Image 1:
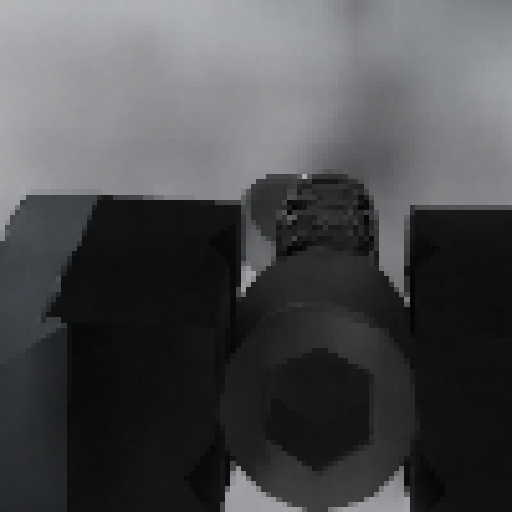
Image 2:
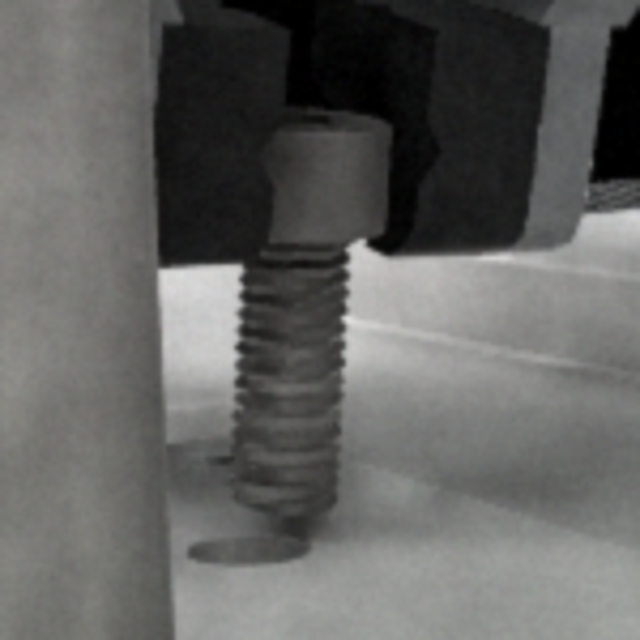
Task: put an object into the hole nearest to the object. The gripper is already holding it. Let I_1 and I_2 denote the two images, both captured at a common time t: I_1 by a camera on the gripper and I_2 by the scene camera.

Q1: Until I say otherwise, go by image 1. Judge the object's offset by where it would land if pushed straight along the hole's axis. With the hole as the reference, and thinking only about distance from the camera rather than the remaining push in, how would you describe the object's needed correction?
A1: Further from the camera

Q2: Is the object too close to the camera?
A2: Yes.

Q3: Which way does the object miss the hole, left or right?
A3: right

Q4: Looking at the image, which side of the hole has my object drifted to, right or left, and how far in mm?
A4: Right, 3.4 mm

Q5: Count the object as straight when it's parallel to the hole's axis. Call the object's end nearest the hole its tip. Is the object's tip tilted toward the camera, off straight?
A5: Yes.

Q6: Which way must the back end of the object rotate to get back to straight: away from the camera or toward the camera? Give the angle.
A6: Toward the camera, 6°

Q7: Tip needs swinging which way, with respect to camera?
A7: Away from the camera.

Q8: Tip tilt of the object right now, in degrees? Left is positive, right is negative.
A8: +4°

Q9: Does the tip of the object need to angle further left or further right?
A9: Further right

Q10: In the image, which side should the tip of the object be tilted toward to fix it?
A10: Right
